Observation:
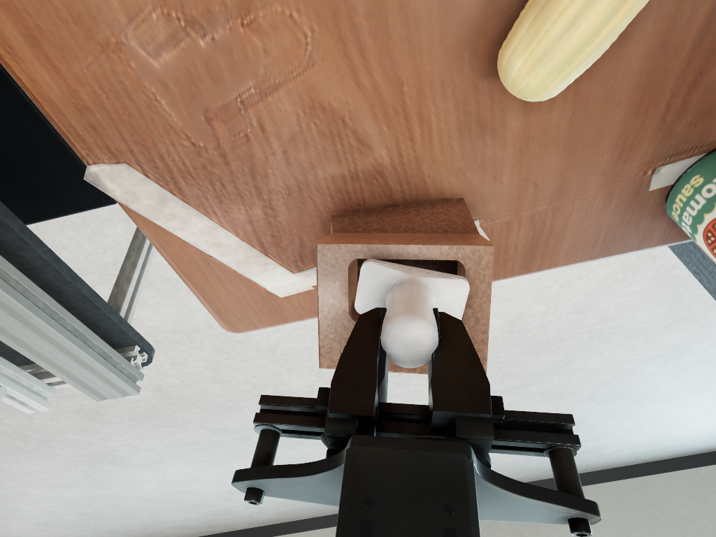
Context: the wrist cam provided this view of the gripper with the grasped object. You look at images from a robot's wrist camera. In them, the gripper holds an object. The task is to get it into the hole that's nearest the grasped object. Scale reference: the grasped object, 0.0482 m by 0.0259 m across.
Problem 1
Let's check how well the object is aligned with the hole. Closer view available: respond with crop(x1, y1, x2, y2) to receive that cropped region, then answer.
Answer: crop(310, 190, 510, 390)
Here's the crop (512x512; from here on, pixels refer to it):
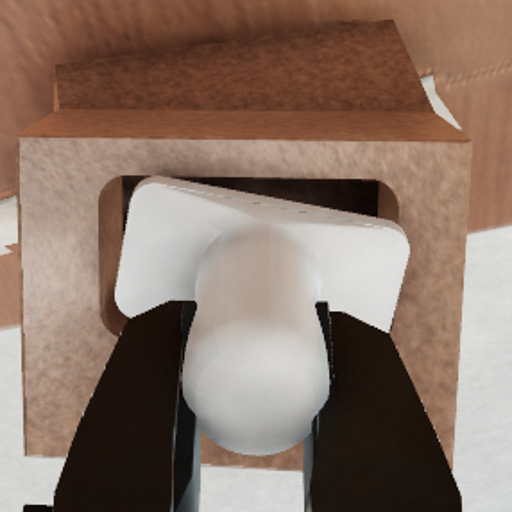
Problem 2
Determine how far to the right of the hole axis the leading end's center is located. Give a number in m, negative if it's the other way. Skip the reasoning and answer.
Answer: 0.002
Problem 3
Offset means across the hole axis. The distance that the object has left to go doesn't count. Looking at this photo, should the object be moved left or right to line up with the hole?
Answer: It should be moved left.
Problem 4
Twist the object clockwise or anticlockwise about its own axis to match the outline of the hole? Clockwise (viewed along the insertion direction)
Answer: anticlockwise
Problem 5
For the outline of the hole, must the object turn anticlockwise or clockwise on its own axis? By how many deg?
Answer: anticlockwise, 10 degrees
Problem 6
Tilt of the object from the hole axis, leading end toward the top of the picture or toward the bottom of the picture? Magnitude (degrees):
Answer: up, 5 degrees
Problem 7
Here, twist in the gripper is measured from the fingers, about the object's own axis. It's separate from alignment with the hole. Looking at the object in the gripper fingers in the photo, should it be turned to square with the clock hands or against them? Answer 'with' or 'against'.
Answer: against
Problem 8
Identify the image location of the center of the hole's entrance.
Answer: (244, 261)
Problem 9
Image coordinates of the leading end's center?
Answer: (258, 264)
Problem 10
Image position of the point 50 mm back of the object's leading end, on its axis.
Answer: (254, 394)
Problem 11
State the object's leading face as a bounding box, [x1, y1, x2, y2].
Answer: [114, 170, 411, 357]
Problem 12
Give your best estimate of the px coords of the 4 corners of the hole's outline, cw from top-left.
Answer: (97, 174), (400, 179), (392, 348), (99, 337)
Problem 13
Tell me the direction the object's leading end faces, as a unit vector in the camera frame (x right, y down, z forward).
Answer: [0.13, -0.28, 0.95]
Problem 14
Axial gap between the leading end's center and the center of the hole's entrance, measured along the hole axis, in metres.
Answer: Unclear when looking along the axis: about 0.000 to 0.009 m. A look from the side would settle it.
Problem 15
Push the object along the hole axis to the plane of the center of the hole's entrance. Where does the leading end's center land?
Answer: (258, 262)
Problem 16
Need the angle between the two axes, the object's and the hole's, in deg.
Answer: 5 degrees
